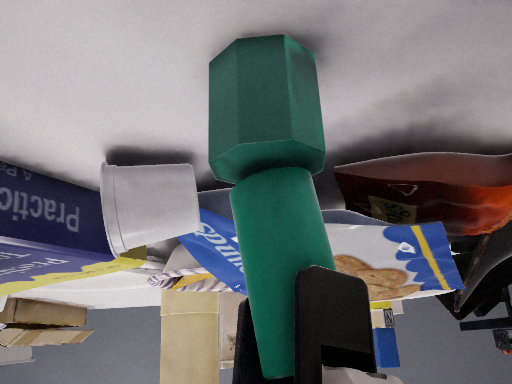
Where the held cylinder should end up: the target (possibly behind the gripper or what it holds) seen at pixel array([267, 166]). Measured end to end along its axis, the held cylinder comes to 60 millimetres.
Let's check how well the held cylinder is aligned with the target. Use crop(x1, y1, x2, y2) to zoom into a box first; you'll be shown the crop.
crop(150, 90, 410, 350)
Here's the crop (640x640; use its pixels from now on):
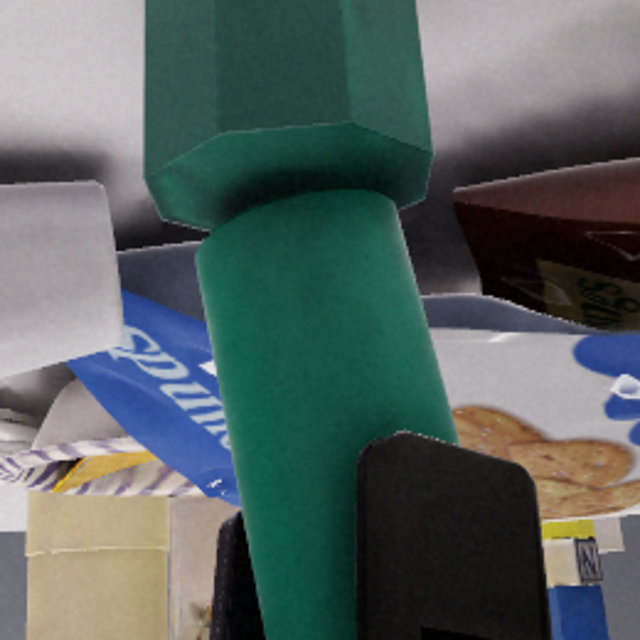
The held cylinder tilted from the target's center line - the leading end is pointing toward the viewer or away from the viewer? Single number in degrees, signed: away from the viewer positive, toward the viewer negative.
0
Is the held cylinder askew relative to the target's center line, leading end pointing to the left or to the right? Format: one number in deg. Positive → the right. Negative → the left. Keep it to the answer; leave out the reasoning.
-11
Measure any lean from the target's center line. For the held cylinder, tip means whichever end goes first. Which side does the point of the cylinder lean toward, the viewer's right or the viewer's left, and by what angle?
The viewer's left, 11°
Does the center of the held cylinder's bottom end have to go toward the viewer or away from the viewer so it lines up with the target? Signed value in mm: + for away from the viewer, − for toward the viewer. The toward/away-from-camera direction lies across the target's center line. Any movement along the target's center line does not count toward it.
-7.9
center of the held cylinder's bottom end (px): (294, 231)
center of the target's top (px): (290, 188)
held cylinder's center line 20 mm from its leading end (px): (330, 364)
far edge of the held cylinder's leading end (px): (296, 266)
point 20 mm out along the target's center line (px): (299, 330)
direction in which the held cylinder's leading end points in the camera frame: [-0.23, -0.91, 0.34]
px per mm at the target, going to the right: 7.3
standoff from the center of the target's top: 3.3 mm
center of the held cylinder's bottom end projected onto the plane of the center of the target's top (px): (293, 210)
